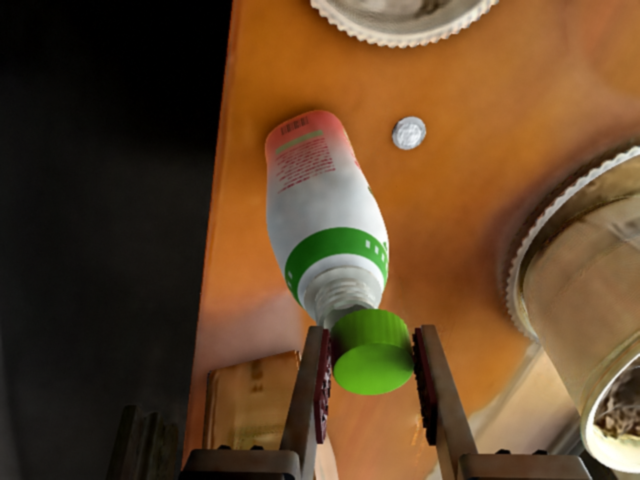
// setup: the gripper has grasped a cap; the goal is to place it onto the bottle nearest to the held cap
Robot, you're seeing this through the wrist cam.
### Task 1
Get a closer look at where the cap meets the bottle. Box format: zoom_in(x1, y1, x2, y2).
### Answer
zoom_in(270, 220, 440, 390)
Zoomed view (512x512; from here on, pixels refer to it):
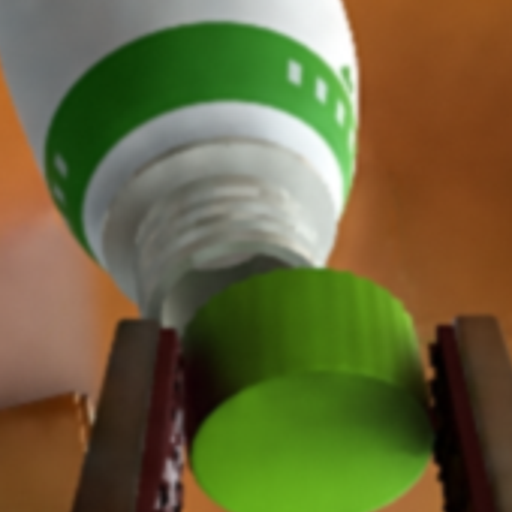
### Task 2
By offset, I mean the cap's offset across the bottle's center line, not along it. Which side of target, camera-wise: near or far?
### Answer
Far.
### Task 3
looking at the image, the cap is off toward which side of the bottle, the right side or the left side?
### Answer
the right side
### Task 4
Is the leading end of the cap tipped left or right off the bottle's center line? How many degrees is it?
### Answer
4 deg right
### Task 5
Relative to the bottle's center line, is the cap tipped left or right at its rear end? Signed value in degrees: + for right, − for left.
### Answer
-4
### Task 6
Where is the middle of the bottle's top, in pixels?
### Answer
x=236, y=309
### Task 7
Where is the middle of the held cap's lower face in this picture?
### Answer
x=295, y=353
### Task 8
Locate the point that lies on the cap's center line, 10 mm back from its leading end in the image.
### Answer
x=305, y=413
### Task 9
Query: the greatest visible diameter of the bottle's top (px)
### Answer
183
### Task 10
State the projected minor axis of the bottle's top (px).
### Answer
129
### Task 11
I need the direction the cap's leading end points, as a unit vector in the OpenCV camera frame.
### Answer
[-0.04, -0.58, 0.81]
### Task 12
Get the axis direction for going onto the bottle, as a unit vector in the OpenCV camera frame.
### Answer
[-0.11, -0.55, 0.83]
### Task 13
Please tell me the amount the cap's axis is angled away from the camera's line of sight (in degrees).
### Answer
49
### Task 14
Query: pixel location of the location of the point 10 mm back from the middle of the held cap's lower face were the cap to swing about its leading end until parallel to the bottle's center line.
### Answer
x=311, y=411
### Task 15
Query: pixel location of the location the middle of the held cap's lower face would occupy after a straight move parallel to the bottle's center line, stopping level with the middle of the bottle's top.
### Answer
x=284, y=308
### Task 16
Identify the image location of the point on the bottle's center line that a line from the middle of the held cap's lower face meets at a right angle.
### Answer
x=246, y=354
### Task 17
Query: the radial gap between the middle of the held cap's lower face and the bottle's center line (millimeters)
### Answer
6.6
